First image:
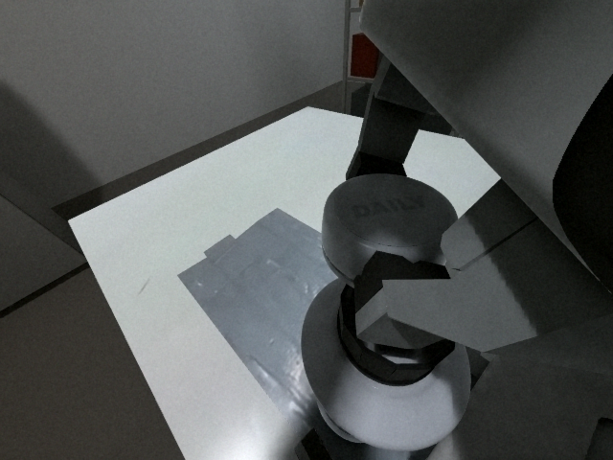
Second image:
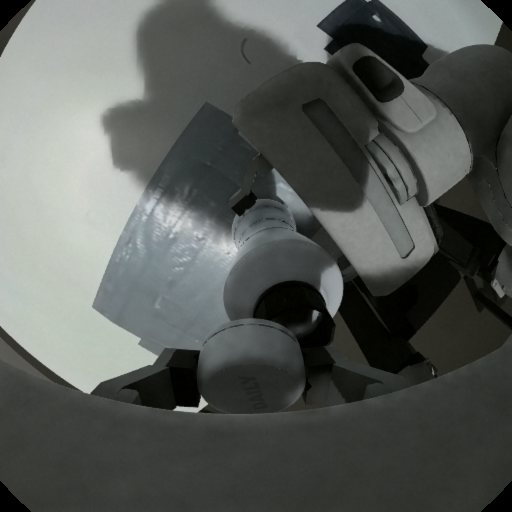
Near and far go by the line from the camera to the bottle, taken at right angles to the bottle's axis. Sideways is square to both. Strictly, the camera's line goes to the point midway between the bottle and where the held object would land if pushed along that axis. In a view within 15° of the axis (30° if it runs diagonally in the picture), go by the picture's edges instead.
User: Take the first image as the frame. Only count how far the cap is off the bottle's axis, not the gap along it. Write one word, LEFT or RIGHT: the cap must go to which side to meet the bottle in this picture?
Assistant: RIGHT

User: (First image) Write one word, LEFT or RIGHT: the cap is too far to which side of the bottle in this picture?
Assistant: LEFT

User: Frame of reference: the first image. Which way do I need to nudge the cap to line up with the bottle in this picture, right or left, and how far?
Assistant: Right, 11.5 mm

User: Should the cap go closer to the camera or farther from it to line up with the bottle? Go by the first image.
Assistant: Closer

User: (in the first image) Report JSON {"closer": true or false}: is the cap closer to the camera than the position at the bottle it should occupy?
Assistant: {"closer": false}
